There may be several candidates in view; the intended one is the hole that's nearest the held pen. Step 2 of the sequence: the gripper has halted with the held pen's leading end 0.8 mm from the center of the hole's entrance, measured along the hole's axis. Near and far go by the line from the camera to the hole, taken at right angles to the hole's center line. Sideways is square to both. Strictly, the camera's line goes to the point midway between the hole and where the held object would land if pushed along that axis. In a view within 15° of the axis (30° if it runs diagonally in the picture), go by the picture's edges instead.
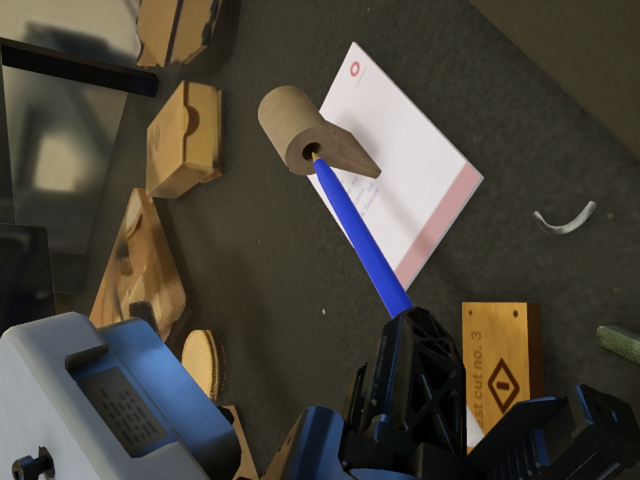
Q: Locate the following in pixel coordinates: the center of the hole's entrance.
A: x=312, y=151

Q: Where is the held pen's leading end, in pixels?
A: x=312, y=152

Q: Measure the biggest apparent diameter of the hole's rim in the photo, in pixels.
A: 22 px

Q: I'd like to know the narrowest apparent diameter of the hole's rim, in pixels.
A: 17 px

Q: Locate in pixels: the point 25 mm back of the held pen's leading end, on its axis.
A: x=328, y=180

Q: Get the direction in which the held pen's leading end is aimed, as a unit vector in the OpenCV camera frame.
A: [-0.30, -0.63, 0.72]

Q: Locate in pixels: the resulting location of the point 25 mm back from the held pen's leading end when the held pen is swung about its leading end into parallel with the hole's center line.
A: x=333, y=182

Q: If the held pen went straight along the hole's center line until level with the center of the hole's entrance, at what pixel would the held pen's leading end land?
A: x=312, y=152

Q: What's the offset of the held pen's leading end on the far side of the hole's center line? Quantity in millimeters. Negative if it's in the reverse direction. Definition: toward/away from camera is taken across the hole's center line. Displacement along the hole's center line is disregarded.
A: 0.2

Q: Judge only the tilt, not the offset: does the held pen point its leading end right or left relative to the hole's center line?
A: Right

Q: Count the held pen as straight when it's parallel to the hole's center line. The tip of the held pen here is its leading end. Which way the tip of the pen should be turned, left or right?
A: It should be turned to the left.

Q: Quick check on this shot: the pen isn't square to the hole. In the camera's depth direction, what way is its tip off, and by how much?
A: Away from the camera, 5°

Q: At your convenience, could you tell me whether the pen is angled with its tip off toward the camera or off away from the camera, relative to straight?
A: Away
